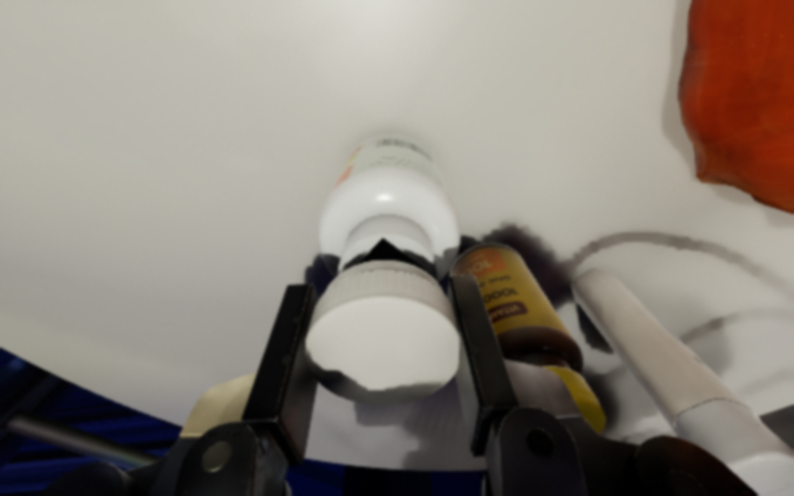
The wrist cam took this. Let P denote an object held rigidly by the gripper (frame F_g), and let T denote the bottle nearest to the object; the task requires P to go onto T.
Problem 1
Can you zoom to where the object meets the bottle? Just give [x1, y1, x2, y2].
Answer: [270, 200, 470, 400]
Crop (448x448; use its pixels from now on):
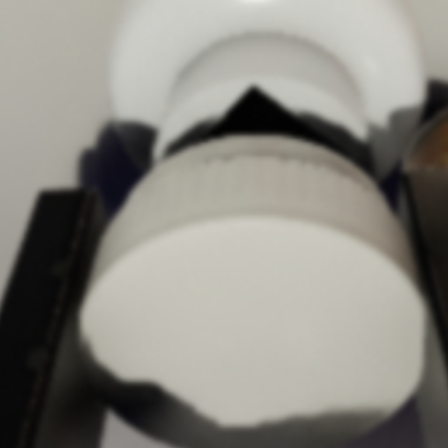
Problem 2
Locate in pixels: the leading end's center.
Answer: [256, 250]
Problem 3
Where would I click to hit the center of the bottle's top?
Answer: [263, 174]
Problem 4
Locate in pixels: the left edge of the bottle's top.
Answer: [151, 169]
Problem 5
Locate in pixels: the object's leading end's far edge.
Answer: [252, 345]
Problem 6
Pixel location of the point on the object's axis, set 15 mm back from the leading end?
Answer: [255, 343]
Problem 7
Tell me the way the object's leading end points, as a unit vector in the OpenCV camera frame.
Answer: [-0.02, -0.52, 0.85]
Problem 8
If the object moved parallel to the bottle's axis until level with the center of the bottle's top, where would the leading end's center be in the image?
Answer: [259, 192]
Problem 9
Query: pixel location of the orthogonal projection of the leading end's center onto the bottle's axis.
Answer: [261, 232]
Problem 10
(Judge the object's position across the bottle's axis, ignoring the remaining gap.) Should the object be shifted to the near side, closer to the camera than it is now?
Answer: Yes
